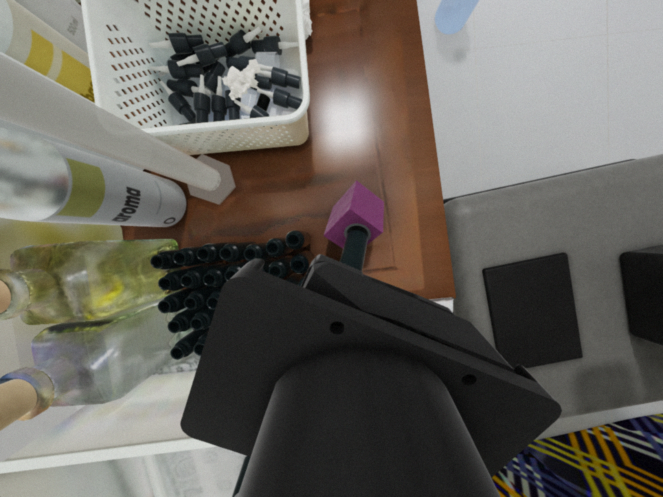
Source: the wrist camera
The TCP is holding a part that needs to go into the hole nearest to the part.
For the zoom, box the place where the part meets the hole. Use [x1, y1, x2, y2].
[310, 200, 410, 300]
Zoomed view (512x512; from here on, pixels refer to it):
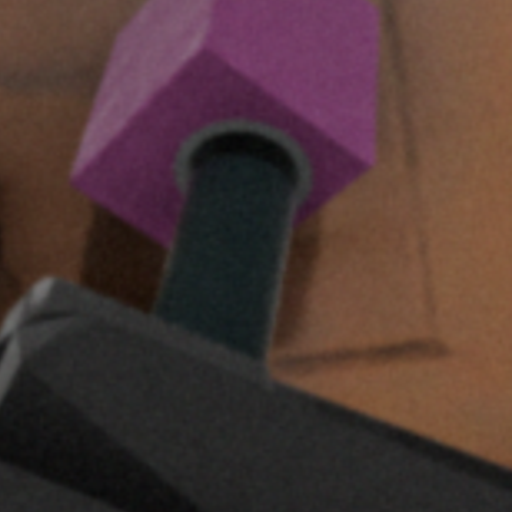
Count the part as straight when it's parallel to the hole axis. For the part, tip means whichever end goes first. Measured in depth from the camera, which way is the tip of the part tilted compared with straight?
Toward the camera
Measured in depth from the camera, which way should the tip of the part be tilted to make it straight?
Away from the camera
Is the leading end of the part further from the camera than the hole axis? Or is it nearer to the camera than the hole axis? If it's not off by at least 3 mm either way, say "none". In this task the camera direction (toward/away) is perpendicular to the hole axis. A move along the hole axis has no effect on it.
none
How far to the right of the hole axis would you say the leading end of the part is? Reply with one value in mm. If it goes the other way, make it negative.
0.4
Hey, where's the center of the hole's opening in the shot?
[242, 175]
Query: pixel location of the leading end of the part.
[241, 192]
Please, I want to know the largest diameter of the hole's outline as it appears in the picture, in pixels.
112 px
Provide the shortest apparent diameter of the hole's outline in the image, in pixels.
85 px
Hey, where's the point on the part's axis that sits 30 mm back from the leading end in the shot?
[211, 325]
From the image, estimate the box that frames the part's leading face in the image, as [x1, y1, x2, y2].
[187, 151, 297, 230]
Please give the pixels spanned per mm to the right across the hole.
5.8
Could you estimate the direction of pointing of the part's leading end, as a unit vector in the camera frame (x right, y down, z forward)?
[0.23, -0.72, 0.66]
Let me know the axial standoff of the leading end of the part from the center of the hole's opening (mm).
5.1 mm
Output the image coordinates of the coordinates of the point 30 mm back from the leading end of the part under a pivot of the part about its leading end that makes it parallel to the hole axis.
[221, 318]
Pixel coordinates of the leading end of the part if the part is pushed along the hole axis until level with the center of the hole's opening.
[244, 173]
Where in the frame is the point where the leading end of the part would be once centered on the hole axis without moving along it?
[239, 194]
